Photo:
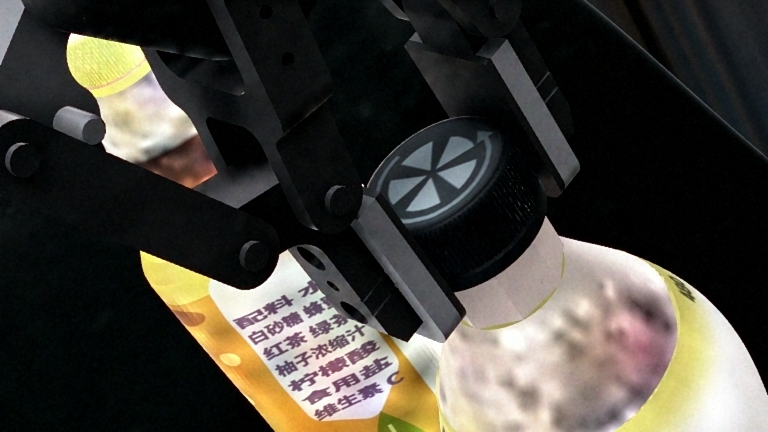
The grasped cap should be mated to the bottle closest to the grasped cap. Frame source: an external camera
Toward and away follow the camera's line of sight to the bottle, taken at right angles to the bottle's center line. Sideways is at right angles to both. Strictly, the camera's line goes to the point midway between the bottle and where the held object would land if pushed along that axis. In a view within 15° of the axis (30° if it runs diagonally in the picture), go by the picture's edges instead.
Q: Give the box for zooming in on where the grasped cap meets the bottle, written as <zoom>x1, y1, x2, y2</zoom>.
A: <zoom>340, 70, 610, 340</zoom>
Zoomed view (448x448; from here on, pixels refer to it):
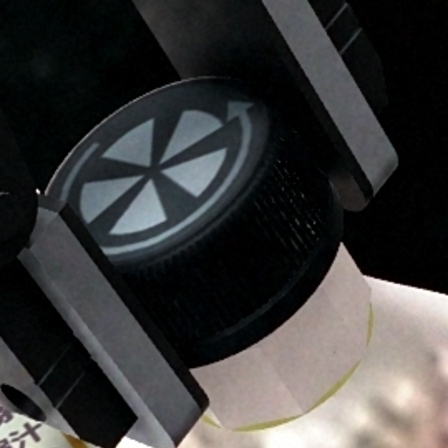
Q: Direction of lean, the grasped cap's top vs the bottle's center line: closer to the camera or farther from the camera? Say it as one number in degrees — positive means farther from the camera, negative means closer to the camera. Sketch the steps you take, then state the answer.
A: Leading end at [220, 266]
10 mm back along its center line: [179, 207]
If it were straight, that would be at [183, 209]
The difference has a component of 3.9 px farther from the camera
At about 5.59 px/mm, that's 3.9 / 5.59 = 0.7 mm
Its top leans asin(0.7 / 10) = 4° that way, so its leading end points closer to the camera
So: 4
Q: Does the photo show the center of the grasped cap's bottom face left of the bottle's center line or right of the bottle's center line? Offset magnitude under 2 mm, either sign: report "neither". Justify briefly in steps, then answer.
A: Leading end at [220, 266], bottle at [228, 276]
Gap along the axis ≈ 2.0 mm
Pushed straight on, it lands at [228, 277]
Its miss has a component of 1.2 px left
Scale that way ≈ 8.69 px/mm
Offset = 1.2 / 8.69 = 0.1 mm
So: neither
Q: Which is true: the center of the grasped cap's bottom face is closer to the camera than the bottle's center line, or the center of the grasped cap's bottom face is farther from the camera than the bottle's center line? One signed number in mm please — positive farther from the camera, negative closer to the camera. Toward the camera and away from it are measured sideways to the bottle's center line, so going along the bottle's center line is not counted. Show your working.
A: Leading end at [220, 266], bottle at [228, 276]
Gap along the axis ≈ 2.0 mm
Pushed straight on, it lands at [228, 277]
Its miss has a component of 0.1 px closer to the camera
Scale that way ≈ 5.66 px/mm
Offset = 0.1 / 5.66 = 0.0 mm
So: 0.0
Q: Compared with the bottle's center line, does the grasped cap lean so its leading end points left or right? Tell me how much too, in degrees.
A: Right, 2°
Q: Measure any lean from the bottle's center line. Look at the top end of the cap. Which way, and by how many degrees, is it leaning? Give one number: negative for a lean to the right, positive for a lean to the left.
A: +2°
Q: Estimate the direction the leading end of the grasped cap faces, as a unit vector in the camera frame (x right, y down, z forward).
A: [0.49, 0.66, 0.56]
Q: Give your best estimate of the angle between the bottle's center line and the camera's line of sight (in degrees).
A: 49°
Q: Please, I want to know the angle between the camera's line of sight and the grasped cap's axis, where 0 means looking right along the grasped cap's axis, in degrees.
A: 54°
